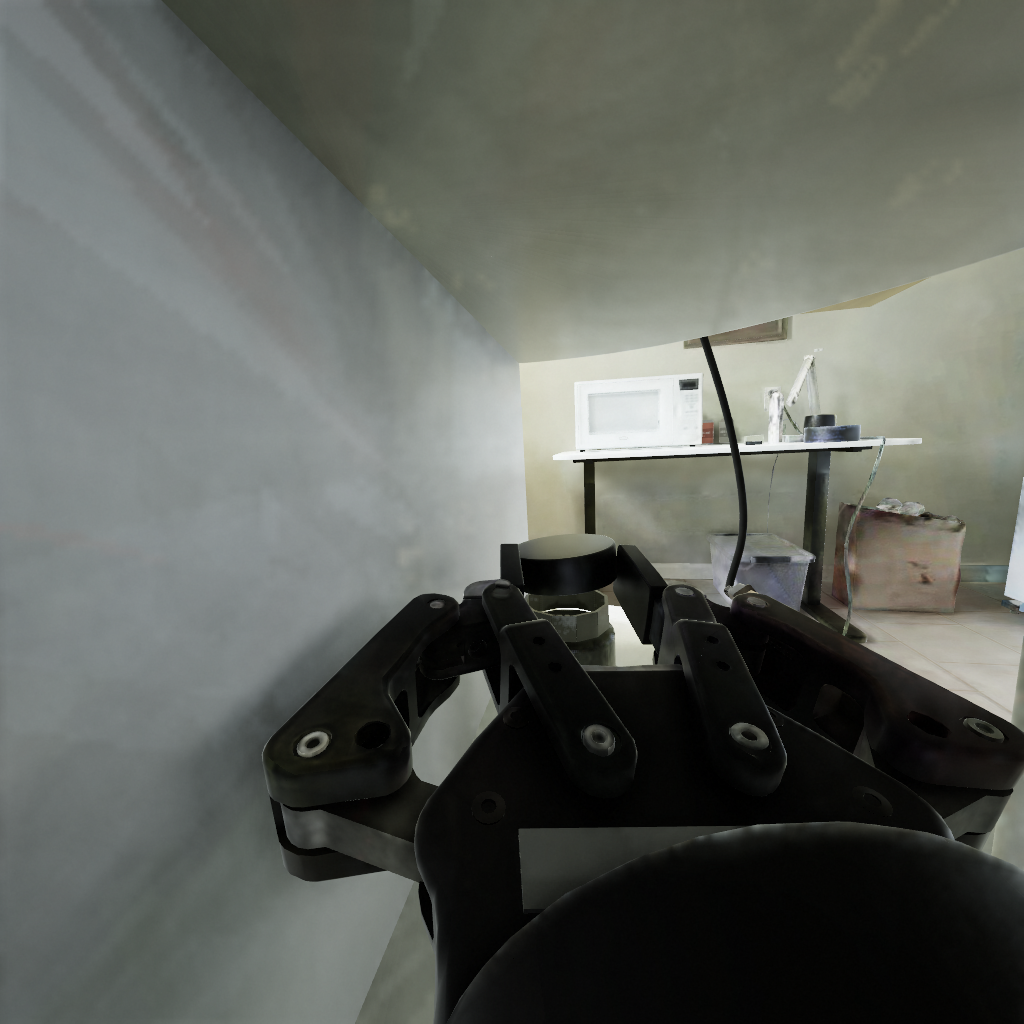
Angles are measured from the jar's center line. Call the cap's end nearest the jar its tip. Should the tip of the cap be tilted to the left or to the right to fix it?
The tip should be tilted to the left.
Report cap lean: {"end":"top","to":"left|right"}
{"end":"top","to":"left"}
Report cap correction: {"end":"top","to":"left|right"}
{"end":"top","to":"right"}
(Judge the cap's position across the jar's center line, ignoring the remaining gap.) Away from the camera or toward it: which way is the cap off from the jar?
toward
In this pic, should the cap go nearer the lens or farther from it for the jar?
Farther
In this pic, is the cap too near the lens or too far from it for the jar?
Too near
